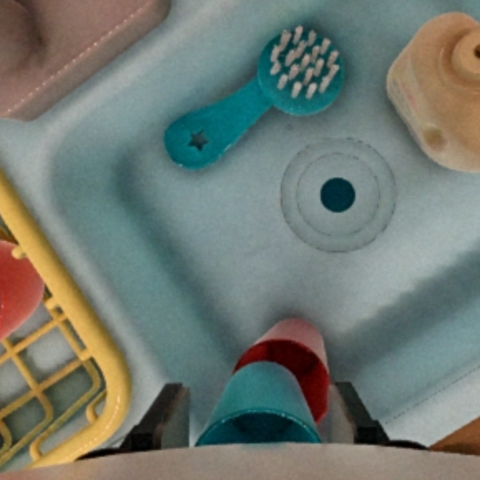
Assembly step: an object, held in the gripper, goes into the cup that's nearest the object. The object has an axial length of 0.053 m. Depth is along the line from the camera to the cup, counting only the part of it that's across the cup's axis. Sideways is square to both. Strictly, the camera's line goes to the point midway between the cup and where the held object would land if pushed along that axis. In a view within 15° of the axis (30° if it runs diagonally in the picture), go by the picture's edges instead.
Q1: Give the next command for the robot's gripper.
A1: Tilt the object's back end 8° left and 3° away from the camera, pivoting on its leading end. Move the object 5 mm right and 4 mm towards the camera. Then guide it straight in.
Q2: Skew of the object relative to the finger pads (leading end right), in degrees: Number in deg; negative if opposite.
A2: 1
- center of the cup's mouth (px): (280, 388)
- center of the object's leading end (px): (263, 399)
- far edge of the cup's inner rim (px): (263, 432)
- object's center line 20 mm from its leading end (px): (261, 423)
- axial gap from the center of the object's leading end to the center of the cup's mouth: 6 mm
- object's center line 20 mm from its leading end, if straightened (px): (253, 423)
